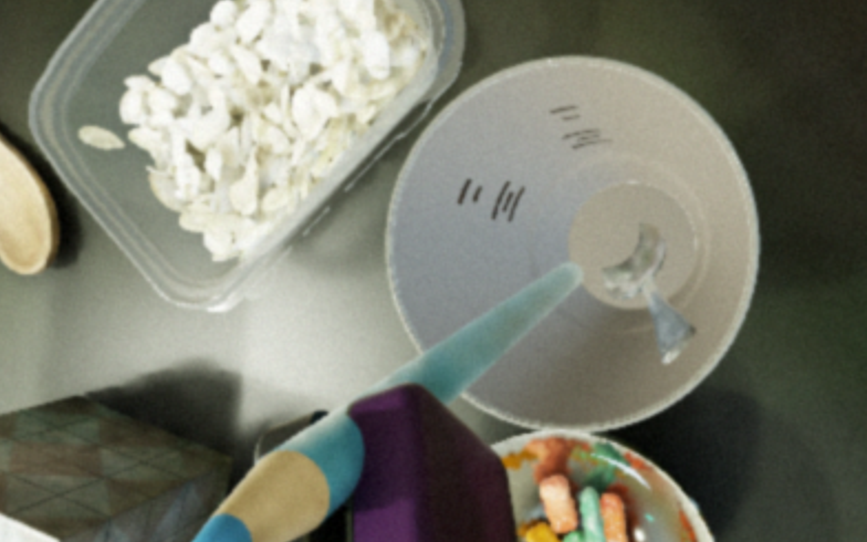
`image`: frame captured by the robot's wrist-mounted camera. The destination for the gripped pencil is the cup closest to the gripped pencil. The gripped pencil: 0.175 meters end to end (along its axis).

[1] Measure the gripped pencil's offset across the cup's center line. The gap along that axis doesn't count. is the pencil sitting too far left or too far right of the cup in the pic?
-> too far right
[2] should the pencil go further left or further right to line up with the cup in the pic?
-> further left
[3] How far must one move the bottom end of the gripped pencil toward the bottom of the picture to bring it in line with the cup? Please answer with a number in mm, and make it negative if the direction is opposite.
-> -7.0
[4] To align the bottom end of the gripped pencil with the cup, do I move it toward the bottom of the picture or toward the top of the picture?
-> Up
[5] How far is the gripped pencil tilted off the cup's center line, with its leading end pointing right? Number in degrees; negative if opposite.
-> -2
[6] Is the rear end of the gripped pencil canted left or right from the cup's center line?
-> Right
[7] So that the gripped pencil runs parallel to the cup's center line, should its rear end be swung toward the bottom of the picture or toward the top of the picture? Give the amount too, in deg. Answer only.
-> Up, 4°
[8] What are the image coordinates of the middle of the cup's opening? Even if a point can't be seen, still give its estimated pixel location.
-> (559, 247)
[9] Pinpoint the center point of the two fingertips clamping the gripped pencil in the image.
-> (389, 446)
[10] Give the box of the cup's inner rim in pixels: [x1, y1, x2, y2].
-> [392, 64, 750, 425]
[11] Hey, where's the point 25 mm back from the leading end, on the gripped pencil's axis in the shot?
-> (555, 286)
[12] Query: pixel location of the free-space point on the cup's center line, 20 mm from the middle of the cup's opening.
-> (544, 248)
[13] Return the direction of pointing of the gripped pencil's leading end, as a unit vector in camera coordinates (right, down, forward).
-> [0.27, -0.13, 0.95]
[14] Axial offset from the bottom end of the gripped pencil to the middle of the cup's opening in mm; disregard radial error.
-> Can't tell exactly when looking along the axis: probably 0 to 20 mm. A look from the side would settle it.
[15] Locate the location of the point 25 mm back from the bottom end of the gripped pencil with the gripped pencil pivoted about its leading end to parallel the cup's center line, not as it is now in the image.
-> (550, 279)
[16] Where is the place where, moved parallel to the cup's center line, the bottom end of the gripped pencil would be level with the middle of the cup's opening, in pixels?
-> (572, 274)
